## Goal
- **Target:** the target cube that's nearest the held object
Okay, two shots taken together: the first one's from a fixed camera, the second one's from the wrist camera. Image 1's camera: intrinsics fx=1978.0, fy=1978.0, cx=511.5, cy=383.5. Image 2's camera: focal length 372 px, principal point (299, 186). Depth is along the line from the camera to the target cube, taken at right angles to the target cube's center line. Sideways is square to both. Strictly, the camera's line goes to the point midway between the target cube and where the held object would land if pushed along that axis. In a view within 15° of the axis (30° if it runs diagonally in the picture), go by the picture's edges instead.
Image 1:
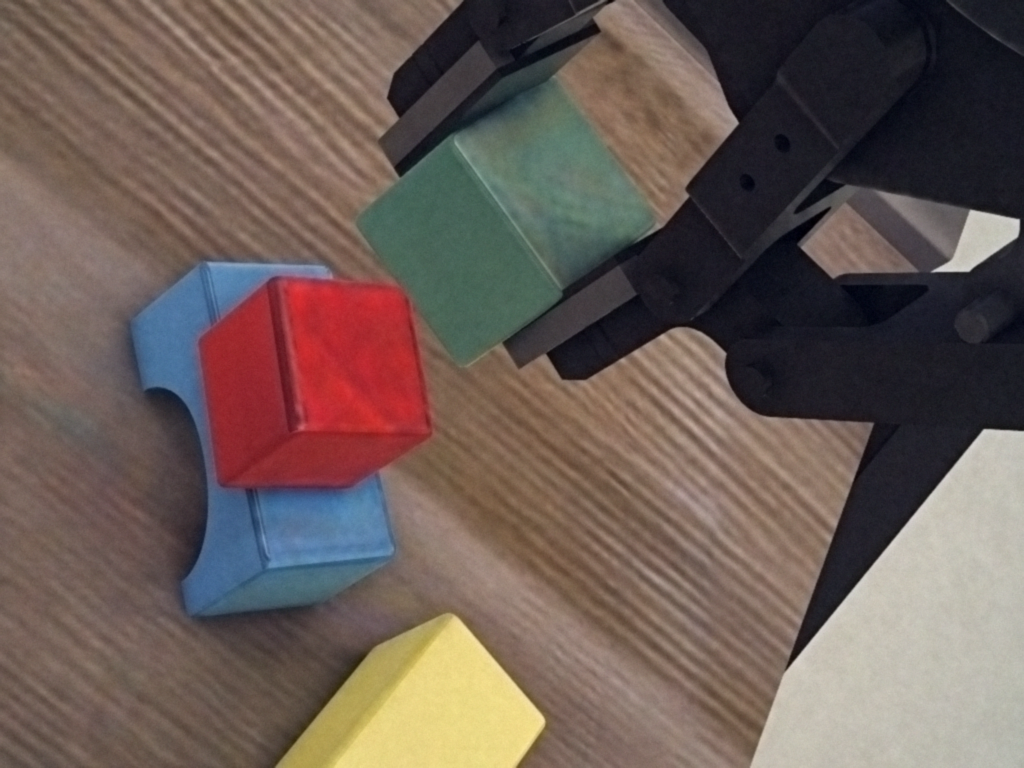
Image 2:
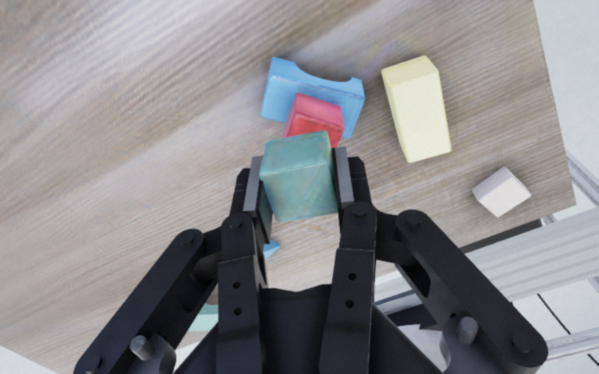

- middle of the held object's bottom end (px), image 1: (456, 259)
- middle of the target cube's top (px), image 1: (358, 353)
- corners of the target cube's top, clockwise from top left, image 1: (276, 269), (411, 283), (439, 436), (301, 429)
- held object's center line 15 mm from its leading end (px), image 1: (508, 220)
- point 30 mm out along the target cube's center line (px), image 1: (455, 285)
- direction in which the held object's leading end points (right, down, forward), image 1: [-0.58, 0.38, 0.72]
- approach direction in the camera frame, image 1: [-0.58, 0.36, 0.73]
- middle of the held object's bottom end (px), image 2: (302, 159)
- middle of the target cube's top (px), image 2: (311, 142)
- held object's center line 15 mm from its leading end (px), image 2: (302, 177)
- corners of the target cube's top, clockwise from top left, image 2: (294, 113), (345, 129), (326, 169), (279, 155)
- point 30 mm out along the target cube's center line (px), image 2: (312, 173)
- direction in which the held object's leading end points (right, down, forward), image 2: [0.03, -0.60, 0.80]
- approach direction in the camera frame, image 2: [0.01, -0.61, 0.79]
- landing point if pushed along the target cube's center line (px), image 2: (302, 133)
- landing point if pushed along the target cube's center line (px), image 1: (372, 320)
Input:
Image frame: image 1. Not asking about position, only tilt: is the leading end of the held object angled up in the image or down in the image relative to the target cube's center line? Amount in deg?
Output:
1° down
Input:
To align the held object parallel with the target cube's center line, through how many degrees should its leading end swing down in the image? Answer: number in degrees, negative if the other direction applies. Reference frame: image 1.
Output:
-1
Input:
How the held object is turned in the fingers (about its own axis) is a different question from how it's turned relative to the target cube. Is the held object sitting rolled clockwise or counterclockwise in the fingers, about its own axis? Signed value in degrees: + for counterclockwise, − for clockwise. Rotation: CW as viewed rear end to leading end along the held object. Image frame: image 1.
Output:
6
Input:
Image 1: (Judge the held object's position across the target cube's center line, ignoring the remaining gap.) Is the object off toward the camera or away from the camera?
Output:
away from the camera
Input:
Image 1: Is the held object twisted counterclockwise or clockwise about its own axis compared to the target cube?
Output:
counterclockwise
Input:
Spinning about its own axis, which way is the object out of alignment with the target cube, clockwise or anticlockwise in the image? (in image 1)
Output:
It's out anticlockwise.
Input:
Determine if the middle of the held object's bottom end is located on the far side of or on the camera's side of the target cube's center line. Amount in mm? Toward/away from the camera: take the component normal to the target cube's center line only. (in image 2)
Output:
6 mm to the camera's side
